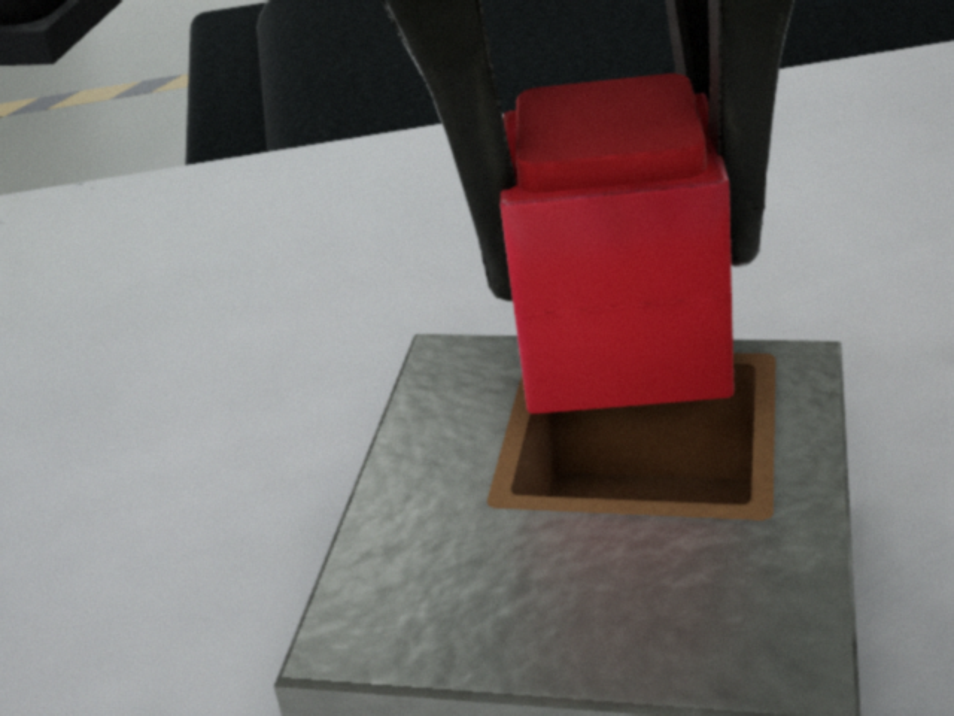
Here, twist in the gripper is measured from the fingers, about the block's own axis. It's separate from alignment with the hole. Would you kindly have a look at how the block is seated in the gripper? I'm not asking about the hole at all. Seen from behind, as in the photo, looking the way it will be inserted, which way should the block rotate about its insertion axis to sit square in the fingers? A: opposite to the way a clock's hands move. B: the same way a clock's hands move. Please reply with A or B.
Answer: A
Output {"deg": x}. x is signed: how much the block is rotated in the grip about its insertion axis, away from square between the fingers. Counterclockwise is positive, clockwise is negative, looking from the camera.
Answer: {"deg": -6.2}
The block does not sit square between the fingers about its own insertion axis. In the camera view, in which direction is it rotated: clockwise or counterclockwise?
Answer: Clockwise
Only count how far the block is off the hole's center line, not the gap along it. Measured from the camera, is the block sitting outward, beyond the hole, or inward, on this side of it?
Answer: Outward
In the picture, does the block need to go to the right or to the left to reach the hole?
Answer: It needs to go to the right.
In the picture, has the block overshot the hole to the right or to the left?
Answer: It has overshot to the left.
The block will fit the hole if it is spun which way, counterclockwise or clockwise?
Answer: clockwise
